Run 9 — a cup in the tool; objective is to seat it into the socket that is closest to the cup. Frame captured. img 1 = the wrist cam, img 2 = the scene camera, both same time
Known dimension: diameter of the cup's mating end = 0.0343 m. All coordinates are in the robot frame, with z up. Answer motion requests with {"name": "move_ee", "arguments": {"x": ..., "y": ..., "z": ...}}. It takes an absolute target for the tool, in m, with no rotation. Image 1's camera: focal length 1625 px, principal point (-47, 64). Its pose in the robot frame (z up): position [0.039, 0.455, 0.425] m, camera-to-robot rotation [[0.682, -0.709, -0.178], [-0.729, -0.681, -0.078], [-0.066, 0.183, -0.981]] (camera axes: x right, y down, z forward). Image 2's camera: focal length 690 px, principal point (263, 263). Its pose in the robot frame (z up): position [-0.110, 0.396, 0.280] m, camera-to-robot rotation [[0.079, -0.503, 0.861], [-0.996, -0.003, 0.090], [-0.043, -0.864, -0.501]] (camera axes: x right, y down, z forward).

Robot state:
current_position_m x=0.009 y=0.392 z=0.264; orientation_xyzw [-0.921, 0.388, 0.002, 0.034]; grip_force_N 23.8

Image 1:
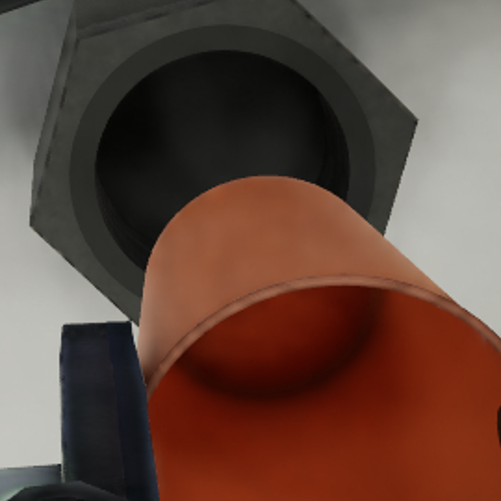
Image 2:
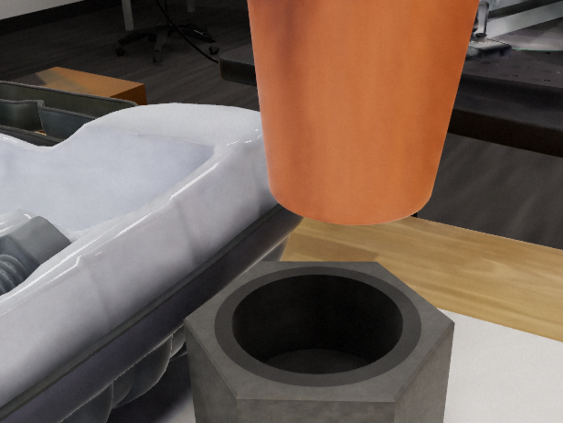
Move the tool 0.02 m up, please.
{"name": "move_ee", "arguments": {"x": 0.009, "y": 0.392, "z": 0.284}}

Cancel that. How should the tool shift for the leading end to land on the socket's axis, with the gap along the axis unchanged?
{"name": "move_ee", "arguments": {"x": 0.012, "y": 0.398, "z": 0.264}}
